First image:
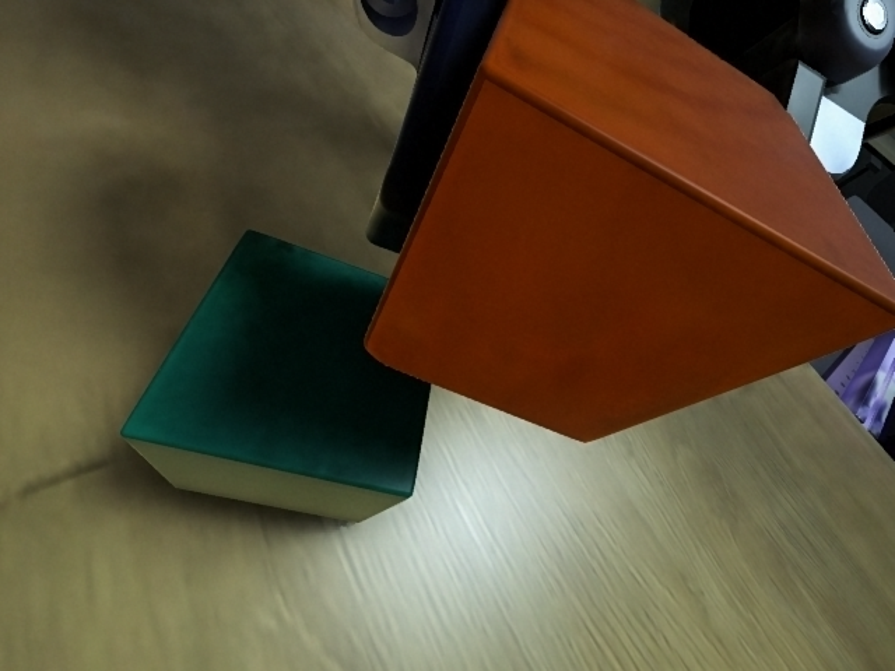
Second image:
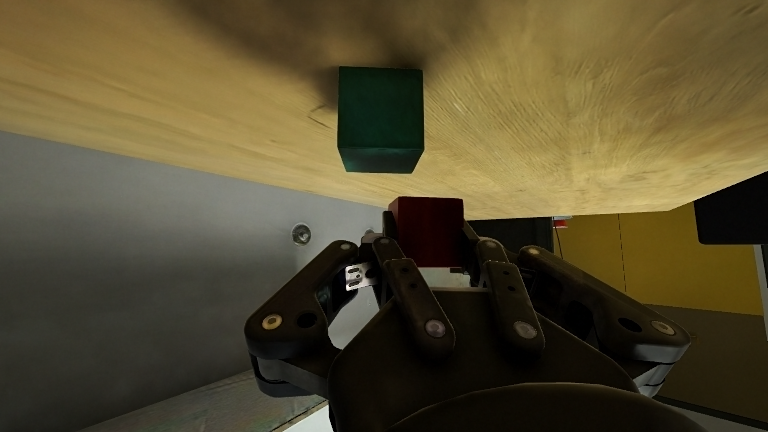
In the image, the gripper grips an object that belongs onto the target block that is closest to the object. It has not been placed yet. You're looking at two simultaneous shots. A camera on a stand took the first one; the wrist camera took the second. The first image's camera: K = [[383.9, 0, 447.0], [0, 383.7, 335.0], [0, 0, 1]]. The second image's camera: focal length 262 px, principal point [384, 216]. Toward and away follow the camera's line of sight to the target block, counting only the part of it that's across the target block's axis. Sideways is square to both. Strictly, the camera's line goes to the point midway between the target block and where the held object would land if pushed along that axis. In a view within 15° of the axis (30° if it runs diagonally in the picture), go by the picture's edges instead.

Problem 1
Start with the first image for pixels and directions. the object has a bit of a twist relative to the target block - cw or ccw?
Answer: cw
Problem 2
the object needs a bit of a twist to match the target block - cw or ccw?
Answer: ccw
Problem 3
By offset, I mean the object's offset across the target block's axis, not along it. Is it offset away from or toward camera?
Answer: Away
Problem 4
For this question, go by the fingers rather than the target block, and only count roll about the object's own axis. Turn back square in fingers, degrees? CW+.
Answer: -6°
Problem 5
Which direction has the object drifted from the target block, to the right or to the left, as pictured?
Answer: It has drifted to the right.
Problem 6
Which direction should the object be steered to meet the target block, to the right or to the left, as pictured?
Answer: It should be steered to the left.
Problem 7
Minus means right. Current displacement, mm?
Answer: -25.0 mm
